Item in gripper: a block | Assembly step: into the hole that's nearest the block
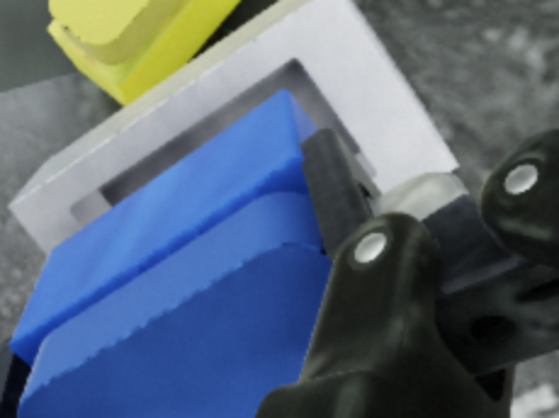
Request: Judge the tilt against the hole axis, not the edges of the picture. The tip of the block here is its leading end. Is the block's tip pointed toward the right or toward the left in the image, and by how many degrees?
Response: Toward the left, 4°
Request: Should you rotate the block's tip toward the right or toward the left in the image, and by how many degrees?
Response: Toward the right, 4°
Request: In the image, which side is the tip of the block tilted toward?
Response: Left
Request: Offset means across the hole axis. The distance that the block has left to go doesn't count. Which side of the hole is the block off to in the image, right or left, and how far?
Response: Left, 1 mm
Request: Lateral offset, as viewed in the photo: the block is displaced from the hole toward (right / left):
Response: Left
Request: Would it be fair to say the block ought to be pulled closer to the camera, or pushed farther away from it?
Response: pulled
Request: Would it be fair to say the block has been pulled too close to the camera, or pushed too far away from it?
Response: pushed
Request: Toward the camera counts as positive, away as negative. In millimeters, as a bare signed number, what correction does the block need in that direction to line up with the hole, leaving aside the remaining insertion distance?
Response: 2
